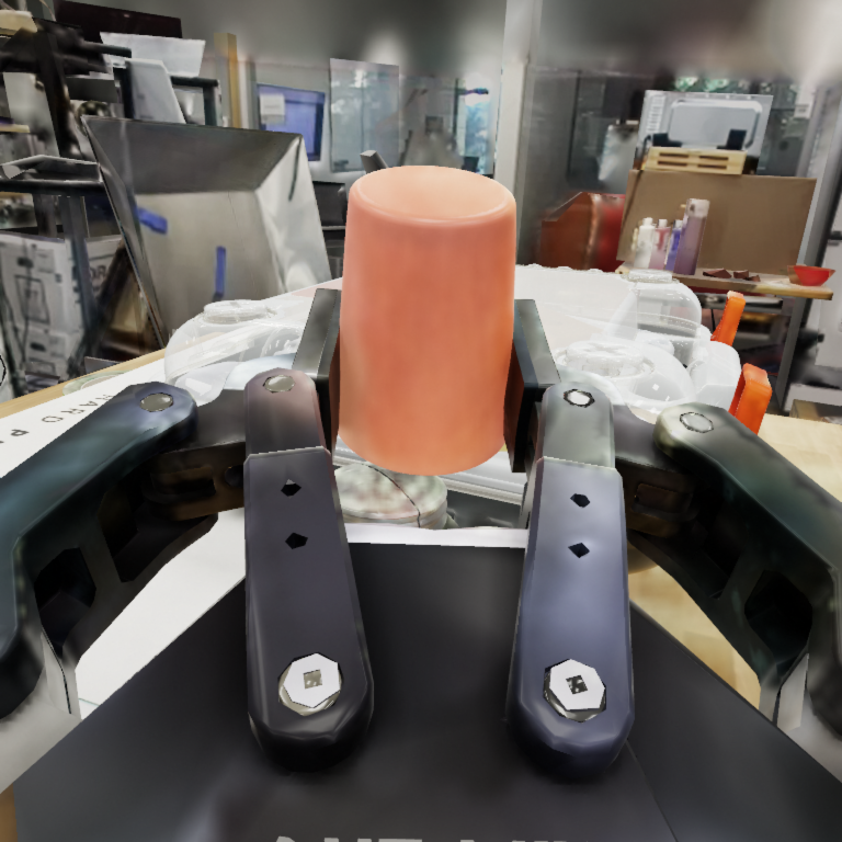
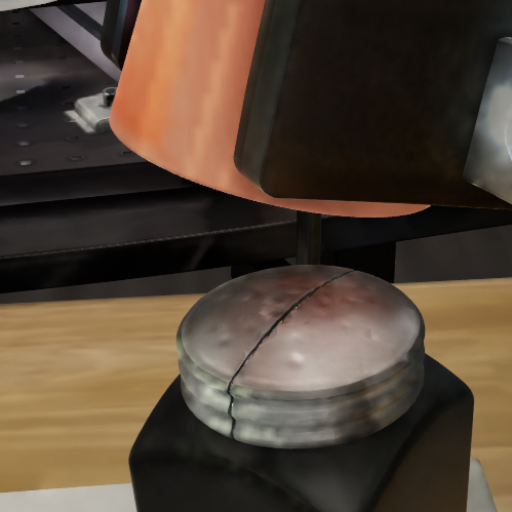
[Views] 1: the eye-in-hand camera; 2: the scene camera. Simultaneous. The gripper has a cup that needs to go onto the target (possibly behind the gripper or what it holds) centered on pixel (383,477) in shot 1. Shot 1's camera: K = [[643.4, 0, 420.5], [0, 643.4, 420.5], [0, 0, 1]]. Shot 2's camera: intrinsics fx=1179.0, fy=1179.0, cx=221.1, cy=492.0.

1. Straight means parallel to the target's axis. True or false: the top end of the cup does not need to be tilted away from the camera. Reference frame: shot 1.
False
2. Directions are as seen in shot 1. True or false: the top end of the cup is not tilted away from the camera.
True
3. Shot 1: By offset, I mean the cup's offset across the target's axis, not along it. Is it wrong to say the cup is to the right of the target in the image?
No
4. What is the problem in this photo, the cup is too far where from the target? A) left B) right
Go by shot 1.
B
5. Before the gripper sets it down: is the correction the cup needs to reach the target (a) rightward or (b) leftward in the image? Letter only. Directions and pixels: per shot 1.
b
